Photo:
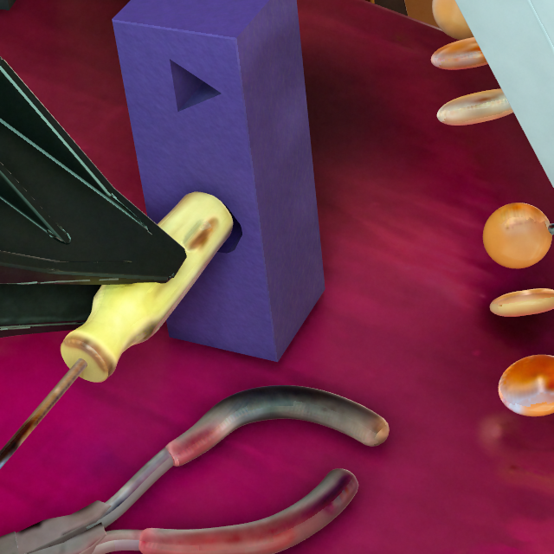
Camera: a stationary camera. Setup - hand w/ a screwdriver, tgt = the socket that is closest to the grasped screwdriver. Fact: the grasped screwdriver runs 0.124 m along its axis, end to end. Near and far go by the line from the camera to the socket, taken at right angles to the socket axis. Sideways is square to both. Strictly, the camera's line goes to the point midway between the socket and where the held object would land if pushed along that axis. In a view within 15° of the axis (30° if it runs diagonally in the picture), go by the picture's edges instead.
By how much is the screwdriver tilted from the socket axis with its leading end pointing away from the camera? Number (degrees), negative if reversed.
-5

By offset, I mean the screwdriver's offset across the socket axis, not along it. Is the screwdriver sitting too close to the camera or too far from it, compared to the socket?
Too close

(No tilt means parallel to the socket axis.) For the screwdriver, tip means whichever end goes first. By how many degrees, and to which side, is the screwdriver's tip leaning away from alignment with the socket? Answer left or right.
2 degrees, right

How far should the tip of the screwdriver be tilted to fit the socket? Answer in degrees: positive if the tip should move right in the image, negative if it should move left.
-2°
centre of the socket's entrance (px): [210, 224]
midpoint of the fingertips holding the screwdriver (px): [150, 306]
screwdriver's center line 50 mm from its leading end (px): [116, 322]
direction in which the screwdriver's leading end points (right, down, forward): [0.48, -0.62, 0.62]
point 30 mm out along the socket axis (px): [163, 286]
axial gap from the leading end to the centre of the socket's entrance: 2 mm
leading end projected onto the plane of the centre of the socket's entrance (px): [212, 210]
